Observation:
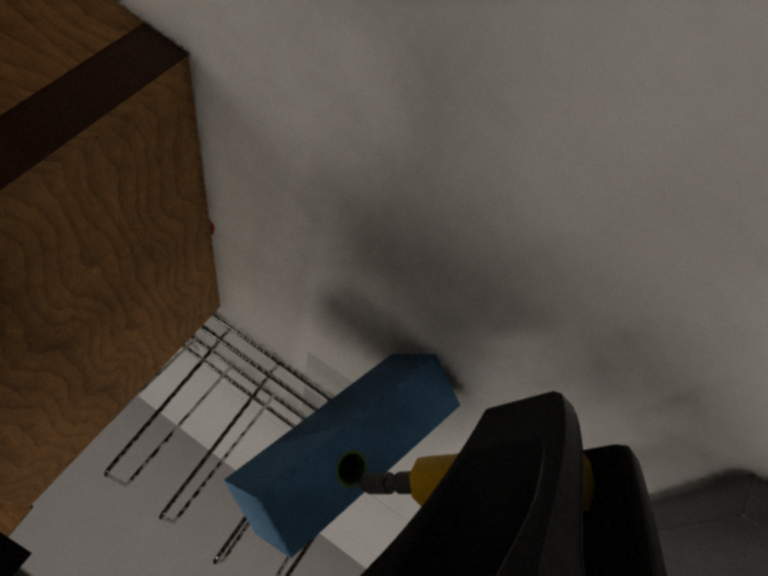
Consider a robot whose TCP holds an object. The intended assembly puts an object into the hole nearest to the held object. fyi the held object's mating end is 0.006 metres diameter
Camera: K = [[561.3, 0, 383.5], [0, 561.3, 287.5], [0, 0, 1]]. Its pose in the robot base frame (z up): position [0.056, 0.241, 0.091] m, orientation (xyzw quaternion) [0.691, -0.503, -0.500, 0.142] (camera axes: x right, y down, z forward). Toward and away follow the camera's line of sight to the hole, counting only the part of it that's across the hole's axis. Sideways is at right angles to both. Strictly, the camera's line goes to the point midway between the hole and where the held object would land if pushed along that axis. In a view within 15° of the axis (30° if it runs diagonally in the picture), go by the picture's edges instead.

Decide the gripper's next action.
Swing the object's back end 12° toward the bottom of the picture, pivoting on its leading end. Move the object 3.4 mm toward the top of the picture and 5.5 mm further from the camera. Then push it straight in.
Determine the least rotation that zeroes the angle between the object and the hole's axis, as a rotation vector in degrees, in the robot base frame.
[-8, -8, -3]
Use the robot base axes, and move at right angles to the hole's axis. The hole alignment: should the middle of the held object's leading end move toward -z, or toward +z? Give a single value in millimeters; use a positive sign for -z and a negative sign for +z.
5.1
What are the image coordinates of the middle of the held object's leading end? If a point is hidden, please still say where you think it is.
(360, 483)
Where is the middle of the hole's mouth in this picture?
(351, 468)
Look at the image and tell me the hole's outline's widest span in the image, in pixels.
32
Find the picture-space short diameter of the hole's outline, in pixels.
25
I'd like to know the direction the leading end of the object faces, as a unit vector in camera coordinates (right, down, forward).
[-0.63, 0.27, 0.73]
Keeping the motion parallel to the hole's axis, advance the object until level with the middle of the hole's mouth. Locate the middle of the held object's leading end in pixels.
(334, 474)
